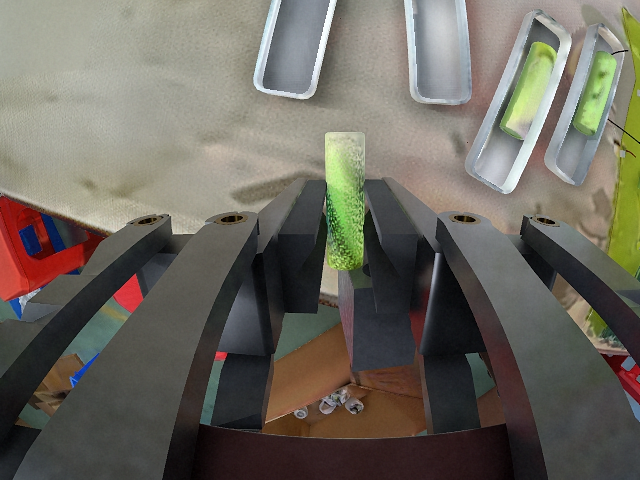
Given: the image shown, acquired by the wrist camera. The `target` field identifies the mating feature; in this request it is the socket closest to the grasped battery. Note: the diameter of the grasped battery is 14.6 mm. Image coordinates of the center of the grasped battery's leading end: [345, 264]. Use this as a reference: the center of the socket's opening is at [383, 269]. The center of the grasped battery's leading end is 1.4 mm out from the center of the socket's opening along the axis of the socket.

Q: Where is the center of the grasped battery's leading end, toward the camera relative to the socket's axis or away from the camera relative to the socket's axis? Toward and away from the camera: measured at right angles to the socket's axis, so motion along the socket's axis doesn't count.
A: away
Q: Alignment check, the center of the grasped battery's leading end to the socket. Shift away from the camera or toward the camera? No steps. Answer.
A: toward
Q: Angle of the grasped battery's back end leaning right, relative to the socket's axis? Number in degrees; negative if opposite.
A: 1
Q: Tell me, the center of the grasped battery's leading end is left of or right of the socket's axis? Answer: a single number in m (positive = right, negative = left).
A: -0.0155
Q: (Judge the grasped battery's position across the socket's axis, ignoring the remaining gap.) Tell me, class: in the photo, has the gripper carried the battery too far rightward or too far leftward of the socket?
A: It has carried it too far leftward.
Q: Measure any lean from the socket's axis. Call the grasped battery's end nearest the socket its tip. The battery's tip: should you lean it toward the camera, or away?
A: away
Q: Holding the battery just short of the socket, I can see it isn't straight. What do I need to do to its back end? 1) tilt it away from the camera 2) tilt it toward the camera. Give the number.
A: 2
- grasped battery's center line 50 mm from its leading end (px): [344, 138]
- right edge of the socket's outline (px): [403, 269]
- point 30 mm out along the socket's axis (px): [385, 196]
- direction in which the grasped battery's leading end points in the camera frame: [0.02, 0.95, 0.31]
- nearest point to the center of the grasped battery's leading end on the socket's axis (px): [383, 266]
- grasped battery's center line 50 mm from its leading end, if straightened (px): [342, 138]
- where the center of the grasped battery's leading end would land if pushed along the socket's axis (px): [345, 267]
